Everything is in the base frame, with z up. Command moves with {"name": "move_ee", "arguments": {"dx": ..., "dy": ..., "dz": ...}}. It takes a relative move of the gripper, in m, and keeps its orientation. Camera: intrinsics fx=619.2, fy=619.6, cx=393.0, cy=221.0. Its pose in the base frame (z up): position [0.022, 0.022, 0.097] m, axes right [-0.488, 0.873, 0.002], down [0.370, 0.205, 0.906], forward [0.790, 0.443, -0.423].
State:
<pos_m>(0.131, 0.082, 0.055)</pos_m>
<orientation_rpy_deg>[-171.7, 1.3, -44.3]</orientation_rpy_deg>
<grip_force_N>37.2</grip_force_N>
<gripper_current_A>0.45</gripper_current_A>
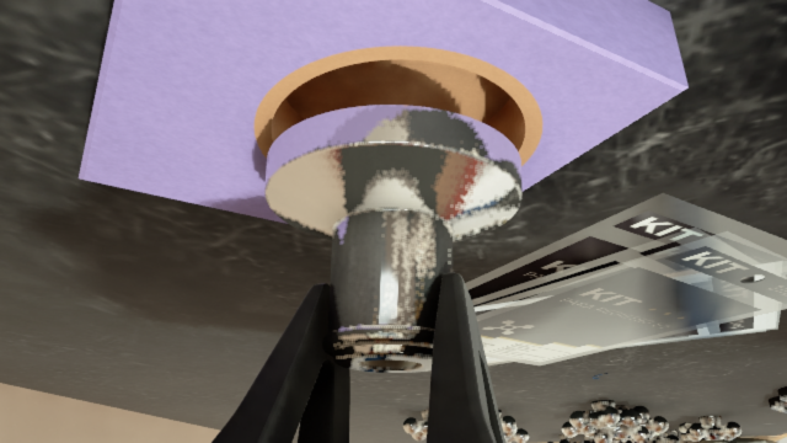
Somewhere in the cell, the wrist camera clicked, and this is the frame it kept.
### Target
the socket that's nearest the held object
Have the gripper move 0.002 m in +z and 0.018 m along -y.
{"name": "move_ee", "arguments": {"dx": 0.000, "dy": -0.018, "dz": 0.002}}
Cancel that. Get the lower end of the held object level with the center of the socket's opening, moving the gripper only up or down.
{"name": "move_ee", "arguments": {"dx": 0.000, "dy": 0.000, "dz": -0.007}}
